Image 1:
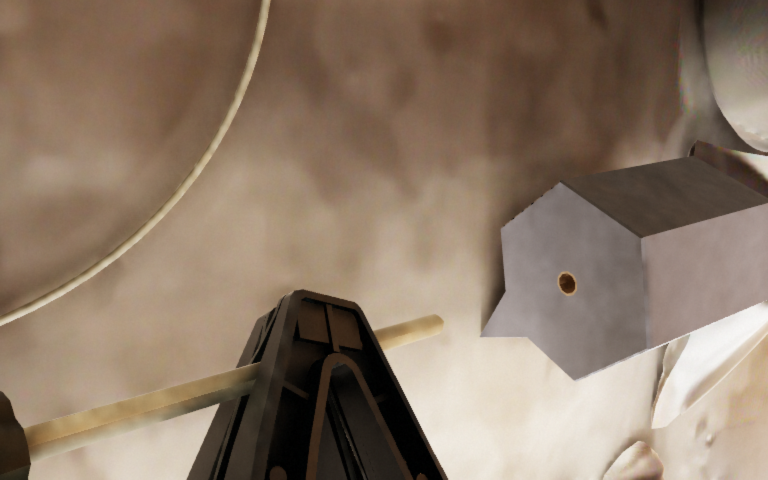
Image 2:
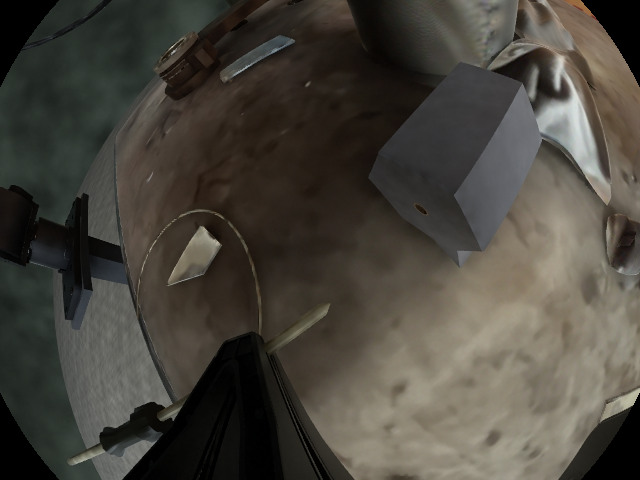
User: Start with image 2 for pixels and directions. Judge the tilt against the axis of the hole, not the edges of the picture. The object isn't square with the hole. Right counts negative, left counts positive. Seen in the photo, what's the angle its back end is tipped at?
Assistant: 10°

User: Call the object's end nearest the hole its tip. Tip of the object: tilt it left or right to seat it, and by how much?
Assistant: Left by 10°

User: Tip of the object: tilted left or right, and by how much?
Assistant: Right by 10°

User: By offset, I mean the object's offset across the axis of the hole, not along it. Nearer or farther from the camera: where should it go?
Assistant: farther

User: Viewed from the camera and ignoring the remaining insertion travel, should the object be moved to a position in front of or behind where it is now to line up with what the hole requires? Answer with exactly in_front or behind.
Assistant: behind

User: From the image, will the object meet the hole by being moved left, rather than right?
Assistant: No

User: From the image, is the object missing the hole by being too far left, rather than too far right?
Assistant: Yes

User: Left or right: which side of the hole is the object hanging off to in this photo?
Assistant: left

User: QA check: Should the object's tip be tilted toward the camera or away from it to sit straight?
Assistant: The tip should be tilted 11° toward the camera.

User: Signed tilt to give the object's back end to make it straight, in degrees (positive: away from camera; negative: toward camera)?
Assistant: +11°

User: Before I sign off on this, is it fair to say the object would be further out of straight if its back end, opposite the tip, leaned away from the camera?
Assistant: No
